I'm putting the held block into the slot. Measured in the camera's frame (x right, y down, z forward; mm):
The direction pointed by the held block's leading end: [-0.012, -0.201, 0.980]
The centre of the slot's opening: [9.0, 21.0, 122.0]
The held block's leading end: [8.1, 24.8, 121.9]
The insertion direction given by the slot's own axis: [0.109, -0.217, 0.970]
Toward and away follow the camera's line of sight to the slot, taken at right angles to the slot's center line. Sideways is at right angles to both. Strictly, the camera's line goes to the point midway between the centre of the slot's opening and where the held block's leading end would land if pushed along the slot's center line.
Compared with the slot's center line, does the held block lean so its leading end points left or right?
Left
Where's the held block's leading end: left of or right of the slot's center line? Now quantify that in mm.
Left, 0.5 mm
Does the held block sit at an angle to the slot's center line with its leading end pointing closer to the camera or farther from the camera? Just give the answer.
Farther
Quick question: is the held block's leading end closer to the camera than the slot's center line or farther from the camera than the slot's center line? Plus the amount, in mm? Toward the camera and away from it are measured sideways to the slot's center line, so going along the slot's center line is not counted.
Farther, 3.8 mm
